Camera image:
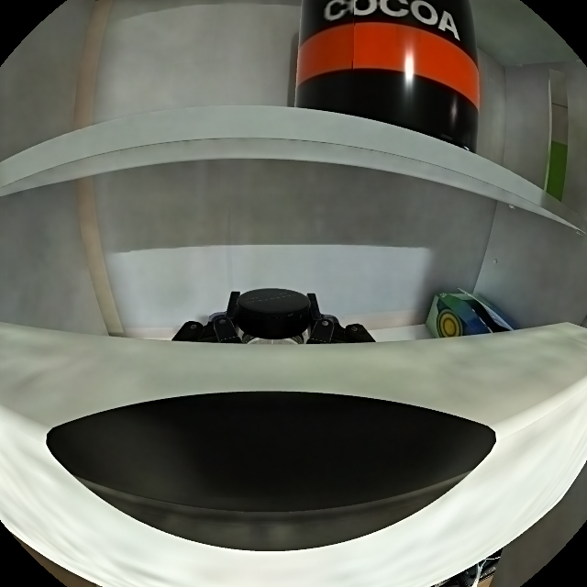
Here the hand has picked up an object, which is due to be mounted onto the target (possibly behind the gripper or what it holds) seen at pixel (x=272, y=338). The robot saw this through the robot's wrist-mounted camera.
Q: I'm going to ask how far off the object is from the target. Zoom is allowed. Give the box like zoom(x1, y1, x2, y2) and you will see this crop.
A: zoom(210, 280, 330, 400)
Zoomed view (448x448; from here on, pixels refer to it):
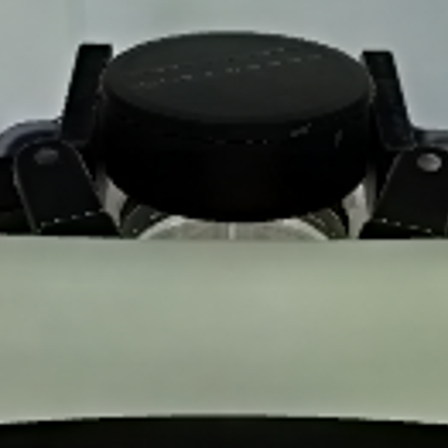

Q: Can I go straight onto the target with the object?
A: No. Swing the object's rear end 8.6° nearer to the camera, pivoting on its leading end. Shift the object 13.8 mm nearer to the camera. Then slide it straight on.
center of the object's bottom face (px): [235, 159]
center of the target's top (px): [233, 220]
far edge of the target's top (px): [234, 151]
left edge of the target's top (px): [110, 217]
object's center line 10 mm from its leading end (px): [236, 114]
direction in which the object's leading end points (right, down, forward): [-0.05, 0.95, 0.32]
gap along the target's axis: 5.2 mm
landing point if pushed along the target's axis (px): [235, 180]
